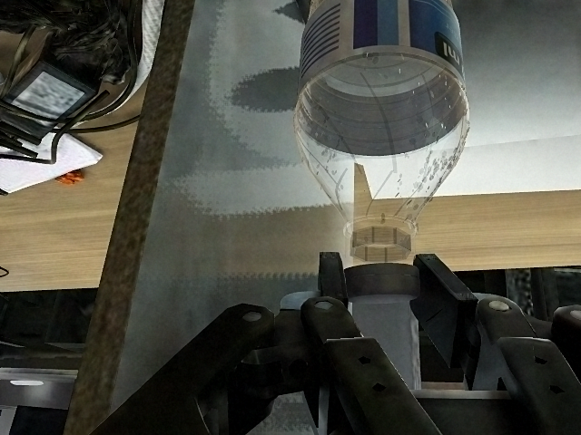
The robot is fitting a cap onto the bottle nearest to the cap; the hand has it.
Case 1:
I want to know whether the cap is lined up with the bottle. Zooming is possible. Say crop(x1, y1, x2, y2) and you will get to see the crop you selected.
crop(300, 210, 420, 330)
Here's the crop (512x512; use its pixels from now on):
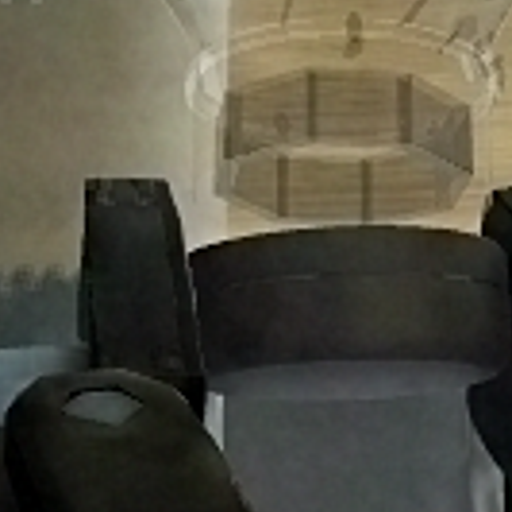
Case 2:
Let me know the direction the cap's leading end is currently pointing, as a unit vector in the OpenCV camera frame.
[-0.01, -0.95, 0.31]
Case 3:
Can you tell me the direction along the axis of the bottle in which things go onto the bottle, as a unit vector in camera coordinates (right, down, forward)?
[0.07, -0.91, 0.42]
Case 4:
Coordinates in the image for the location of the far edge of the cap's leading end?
[335, 290]
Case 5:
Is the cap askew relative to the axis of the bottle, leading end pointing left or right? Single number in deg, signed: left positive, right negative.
+3.5
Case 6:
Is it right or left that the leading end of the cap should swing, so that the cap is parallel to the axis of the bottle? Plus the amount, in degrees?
right, 3.5°
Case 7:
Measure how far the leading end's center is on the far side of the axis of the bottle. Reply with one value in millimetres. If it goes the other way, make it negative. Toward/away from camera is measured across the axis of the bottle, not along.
+0.4
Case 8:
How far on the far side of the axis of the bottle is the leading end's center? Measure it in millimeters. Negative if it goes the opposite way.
+0.4
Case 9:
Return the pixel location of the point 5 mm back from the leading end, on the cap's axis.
[340, 322]
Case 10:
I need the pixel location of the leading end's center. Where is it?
[336, 260]
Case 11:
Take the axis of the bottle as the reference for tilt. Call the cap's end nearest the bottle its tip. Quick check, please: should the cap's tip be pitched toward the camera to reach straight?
No
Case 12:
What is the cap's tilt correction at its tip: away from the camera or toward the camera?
The tip needs 7.5° away from the camera.
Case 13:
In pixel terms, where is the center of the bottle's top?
[340, 186]
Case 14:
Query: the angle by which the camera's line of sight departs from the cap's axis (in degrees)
78.8°
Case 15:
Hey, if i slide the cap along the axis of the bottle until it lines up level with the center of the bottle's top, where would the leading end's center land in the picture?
[335, 188]
